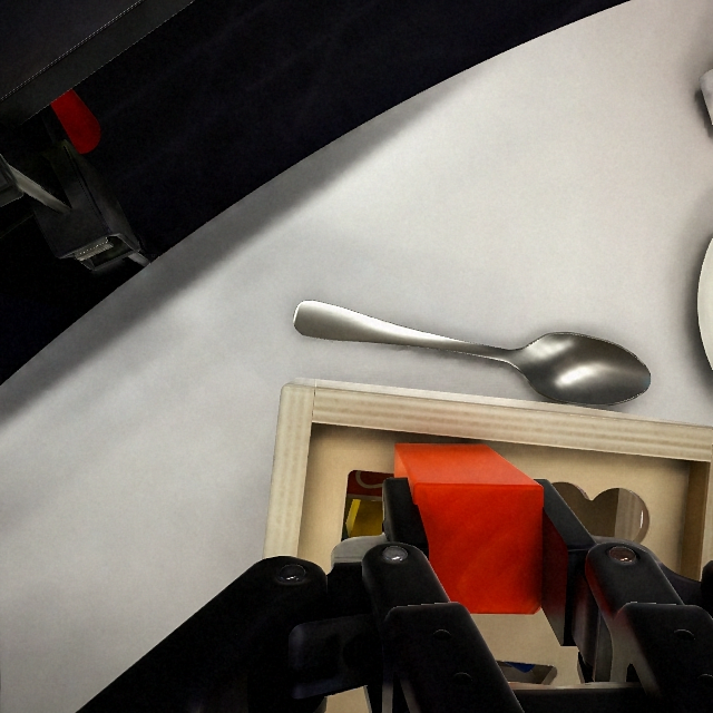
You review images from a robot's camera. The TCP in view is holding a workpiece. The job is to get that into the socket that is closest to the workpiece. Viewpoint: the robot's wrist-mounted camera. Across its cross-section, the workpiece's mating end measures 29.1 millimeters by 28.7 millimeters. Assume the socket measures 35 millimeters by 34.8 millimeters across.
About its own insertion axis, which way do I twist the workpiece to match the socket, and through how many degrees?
Clockwise, through 6 degrees.
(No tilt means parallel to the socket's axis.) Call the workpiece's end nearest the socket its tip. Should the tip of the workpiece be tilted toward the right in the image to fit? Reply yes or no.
no
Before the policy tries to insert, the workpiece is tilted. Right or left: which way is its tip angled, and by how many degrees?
Right, 3 degrees
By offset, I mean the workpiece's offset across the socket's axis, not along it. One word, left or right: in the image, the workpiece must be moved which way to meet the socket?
left
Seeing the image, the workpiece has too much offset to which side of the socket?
The right
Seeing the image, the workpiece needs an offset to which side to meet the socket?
The left
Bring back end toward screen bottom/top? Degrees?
Toward screen top, 2°
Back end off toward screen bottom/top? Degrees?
Toward screen bottom, 2°
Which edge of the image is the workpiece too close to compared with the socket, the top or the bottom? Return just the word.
top
